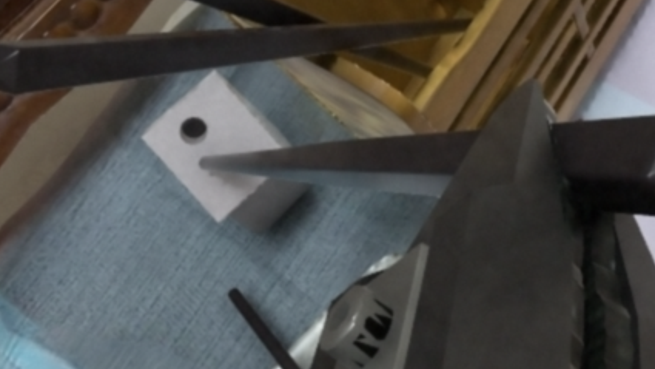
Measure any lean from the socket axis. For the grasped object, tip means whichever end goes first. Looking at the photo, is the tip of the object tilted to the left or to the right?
To the left.
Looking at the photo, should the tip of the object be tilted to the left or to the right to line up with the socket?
To the right.
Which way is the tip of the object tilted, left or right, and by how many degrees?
Left, 10 degrees
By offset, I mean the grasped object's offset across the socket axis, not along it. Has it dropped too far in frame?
Yes
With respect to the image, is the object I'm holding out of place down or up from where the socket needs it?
down
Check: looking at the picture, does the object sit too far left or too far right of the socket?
Too far right
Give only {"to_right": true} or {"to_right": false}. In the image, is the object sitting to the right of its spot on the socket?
{"to_right": true}
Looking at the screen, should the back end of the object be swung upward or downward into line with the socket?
downward
